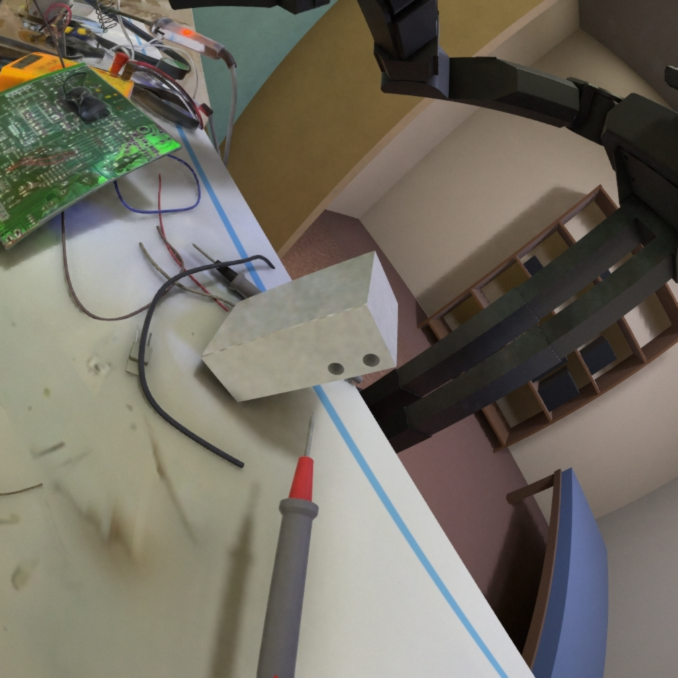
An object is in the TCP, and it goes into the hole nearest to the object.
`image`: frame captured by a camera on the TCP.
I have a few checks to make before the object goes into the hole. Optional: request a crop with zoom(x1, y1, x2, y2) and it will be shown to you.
zoom(250, 350, 390, 490)
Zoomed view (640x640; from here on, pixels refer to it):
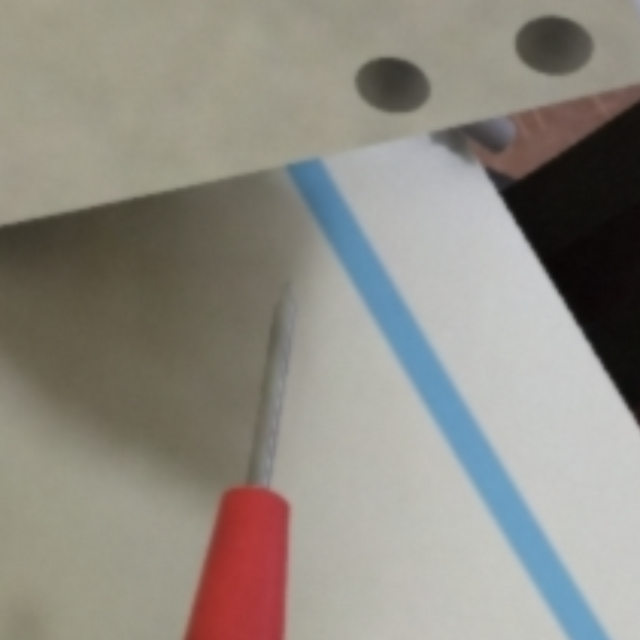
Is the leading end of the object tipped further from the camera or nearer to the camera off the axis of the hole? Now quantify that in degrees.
nearer, 5°
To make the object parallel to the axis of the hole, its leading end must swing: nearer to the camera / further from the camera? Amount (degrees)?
further, 5°
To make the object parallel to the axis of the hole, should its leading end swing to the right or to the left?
right
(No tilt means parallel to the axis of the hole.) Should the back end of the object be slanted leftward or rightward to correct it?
It should be slanted leftward.
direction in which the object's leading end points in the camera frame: [0.09, -0.69, 0.72]
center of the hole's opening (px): (392, 85)
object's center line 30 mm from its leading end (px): (241, 589)
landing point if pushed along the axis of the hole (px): (340, 89)
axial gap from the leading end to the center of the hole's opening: 24.6 mm
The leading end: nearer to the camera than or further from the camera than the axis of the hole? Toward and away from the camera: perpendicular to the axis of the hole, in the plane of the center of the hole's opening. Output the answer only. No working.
further
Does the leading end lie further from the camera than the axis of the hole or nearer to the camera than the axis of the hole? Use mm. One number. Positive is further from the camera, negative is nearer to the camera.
+2.2
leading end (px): (289, 277)
